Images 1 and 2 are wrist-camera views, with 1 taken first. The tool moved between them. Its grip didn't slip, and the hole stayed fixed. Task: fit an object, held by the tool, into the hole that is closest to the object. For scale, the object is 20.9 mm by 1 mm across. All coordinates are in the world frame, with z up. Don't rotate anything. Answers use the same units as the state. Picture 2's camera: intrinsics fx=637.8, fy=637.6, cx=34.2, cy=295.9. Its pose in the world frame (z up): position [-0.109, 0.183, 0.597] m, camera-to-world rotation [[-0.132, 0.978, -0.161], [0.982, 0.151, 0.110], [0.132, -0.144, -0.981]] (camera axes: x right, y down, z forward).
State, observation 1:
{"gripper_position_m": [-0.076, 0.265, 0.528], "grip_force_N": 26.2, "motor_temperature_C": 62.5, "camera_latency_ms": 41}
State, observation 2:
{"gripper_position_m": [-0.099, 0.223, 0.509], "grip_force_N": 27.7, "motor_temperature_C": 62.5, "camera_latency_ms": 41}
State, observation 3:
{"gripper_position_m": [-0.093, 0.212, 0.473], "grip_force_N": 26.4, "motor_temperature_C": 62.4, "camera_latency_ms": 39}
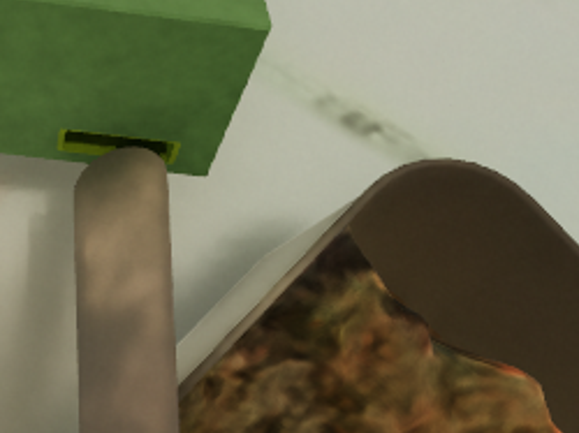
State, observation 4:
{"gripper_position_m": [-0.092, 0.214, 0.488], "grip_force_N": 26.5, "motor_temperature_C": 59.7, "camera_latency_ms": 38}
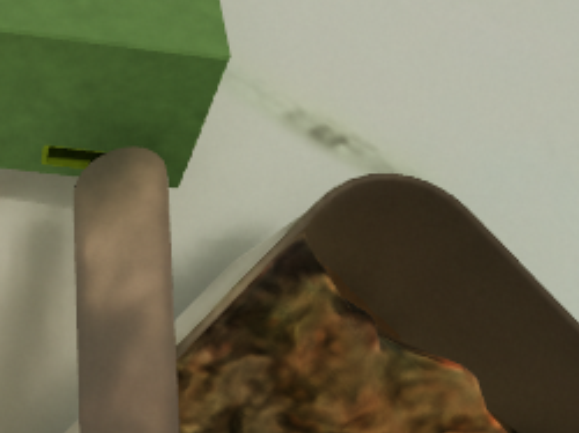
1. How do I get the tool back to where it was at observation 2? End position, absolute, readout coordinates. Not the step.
[-0.099, 0.223, 0.509]
